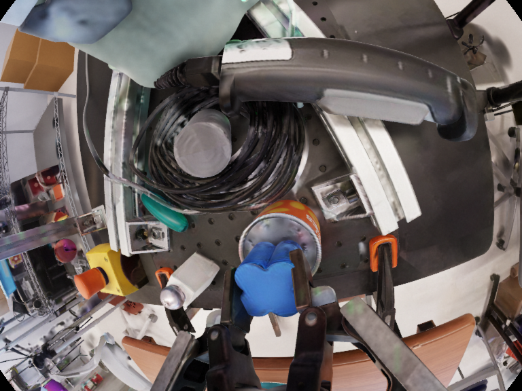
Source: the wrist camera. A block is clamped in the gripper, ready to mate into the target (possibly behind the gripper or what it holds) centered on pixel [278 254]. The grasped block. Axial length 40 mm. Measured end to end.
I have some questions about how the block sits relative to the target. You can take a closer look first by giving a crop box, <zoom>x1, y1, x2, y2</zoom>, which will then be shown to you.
<zoom>210, 170, 370, 330</zoom>
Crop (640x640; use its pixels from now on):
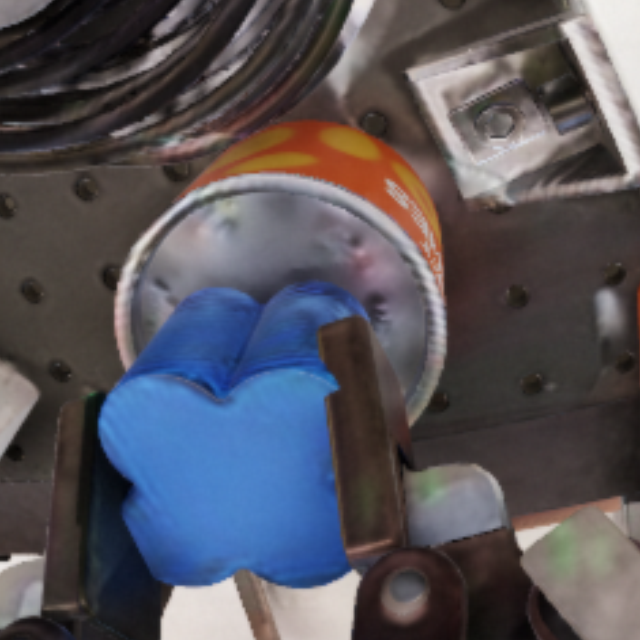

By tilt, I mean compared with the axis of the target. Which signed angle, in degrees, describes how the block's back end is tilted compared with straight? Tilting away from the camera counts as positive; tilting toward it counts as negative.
-5°

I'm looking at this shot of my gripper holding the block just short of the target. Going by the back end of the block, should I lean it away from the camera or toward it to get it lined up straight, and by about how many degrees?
Away from the camera, 5°

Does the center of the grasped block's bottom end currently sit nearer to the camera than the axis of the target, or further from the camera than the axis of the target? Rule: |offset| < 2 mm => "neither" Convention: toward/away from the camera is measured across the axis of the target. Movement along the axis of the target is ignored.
further

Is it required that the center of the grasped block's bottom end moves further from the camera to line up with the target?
no

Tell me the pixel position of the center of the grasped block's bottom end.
[272, 378]

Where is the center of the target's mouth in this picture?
[275, 337]

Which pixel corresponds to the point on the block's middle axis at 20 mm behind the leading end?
[255, 426]

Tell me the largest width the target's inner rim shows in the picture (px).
299

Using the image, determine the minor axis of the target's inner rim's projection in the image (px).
265

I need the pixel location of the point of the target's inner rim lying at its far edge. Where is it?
[233, 453]

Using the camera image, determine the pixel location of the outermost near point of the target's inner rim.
[321, 200]

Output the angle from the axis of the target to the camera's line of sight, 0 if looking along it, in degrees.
27

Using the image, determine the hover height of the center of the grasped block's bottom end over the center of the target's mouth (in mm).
9.5

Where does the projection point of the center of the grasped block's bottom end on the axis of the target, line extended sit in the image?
[267, 359]

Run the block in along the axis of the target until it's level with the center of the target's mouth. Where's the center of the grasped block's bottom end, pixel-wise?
[280, 355]
